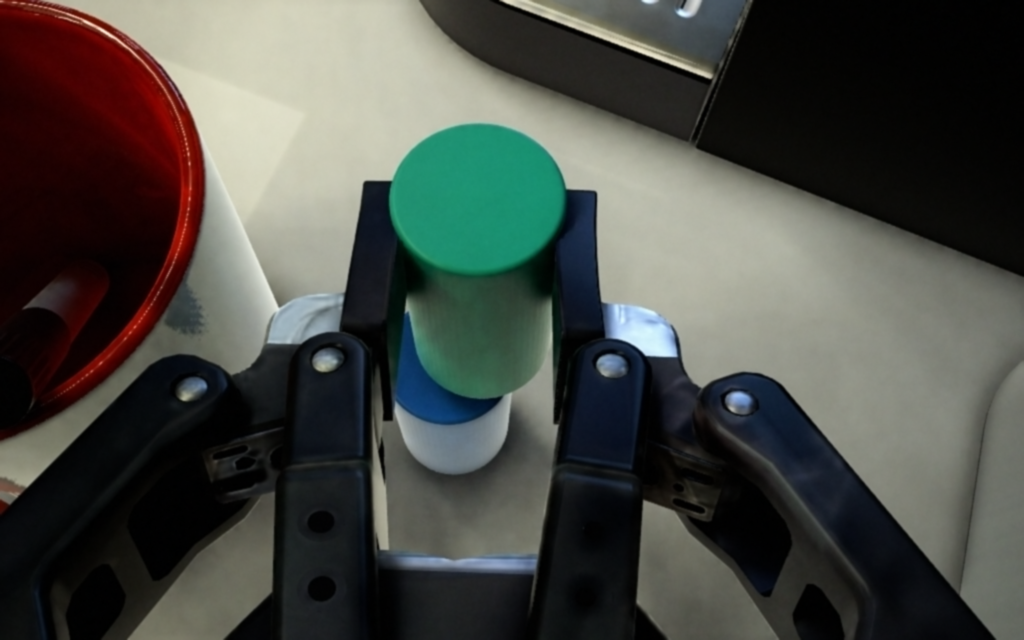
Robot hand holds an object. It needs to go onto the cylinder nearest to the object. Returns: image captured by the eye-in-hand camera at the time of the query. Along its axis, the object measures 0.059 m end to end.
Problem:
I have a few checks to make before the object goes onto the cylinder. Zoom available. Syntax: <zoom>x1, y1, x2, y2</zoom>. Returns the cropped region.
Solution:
<zoom>270, 90, 680, 500</zoom>
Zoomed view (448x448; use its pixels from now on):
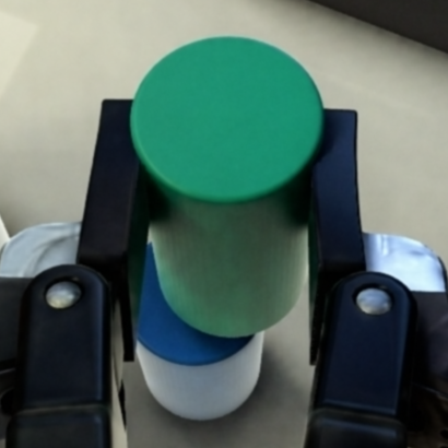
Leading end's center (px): x=232, y=269
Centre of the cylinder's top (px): x=194, y=293
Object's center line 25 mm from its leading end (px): x=230, y=214
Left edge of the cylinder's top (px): x=121, y=298
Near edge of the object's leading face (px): x=237, y=338
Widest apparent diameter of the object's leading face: 148 px
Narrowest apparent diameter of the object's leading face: 134 px
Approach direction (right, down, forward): [-0.02, 0.33, 0.94]
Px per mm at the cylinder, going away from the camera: 4.7
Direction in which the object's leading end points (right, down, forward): [-0.01, 0.41, 0.91]

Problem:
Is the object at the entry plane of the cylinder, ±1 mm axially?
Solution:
No
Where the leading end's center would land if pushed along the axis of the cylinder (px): x=232, y=278

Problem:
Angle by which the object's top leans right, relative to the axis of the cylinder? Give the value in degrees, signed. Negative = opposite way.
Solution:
0

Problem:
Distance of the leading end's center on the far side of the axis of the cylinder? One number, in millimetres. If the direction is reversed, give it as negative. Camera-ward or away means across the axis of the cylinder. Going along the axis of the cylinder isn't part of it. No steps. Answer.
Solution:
3

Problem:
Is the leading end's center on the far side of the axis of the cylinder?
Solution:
Yes

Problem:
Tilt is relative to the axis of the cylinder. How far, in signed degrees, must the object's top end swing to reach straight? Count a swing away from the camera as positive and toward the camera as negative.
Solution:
-5°
